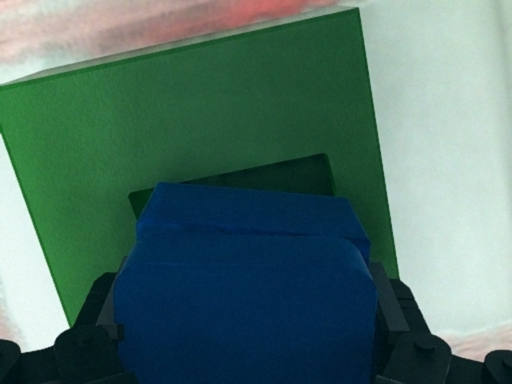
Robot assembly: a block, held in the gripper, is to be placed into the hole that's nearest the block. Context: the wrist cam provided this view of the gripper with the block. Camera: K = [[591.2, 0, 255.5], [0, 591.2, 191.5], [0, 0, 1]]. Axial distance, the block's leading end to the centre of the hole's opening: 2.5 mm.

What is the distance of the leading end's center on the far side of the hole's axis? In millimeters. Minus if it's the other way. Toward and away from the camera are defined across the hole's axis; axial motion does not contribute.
+4
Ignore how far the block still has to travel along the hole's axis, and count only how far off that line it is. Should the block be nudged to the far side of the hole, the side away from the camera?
No
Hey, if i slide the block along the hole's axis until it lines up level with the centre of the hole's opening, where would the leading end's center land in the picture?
[251, 267]
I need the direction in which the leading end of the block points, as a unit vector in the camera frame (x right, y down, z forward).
[-0.01, -0.29, 0.96]
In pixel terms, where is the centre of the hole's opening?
[252, 257]
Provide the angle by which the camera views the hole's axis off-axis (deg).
25°
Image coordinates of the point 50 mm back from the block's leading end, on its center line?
[252, 352]
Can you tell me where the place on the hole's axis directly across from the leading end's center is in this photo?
[251, 260]
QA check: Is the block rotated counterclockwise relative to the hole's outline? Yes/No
No
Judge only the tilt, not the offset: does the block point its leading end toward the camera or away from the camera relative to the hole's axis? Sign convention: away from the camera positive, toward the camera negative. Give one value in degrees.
+1
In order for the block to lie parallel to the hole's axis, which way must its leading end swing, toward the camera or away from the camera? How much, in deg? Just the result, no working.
toward, 1°
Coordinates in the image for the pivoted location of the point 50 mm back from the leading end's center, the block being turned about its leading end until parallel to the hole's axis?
[249, 355]
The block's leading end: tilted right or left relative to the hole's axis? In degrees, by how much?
left, 1°
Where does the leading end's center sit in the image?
[251, 270]
